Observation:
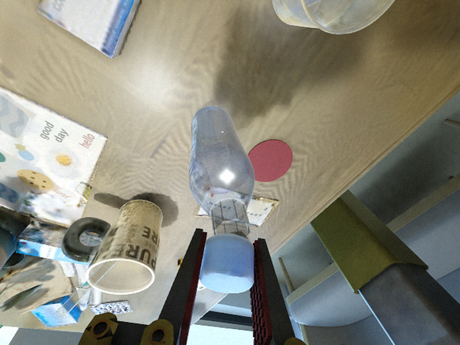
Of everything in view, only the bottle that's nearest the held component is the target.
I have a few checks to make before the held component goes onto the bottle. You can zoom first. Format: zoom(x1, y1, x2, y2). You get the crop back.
zoom(180, 190, 280, 290)
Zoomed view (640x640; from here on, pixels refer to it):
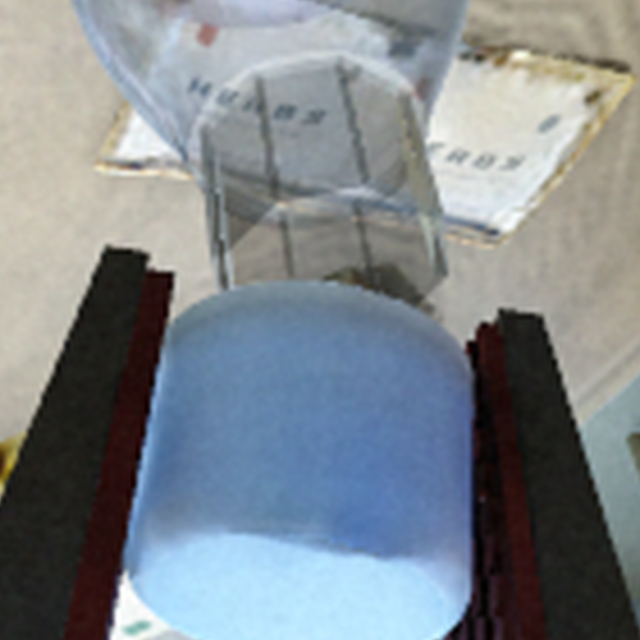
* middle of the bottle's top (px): [332, 266]
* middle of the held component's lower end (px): [314, 364]
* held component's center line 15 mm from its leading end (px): [302, 515]
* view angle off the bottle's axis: 50°
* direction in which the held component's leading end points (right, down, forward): [0.07, -0.64, 0.77]
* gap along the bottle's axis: 9.0 mm
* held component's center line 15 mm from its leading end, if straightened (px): [336, 505]
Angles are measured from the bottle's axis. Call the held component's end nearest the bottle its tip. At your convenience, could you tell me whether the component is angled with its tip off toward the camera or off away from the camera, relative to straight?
Toward
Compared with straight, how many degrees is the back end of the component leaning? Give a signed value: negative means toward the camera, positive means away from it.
+5°
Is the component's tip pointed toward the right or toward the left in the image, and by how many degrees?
Toward the right, 13°
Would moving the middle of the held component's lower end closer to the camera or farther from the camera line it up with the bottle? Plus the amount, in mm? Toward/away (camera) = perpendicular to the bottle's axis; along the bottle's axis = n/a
3.3 mm closer
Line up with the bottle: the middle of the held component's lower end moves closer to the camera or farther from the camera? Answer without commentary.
closer
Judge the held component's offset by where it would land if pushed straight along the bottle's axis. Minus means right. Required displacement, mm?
-3.5 mm
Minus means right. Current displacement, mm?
3.5 mm
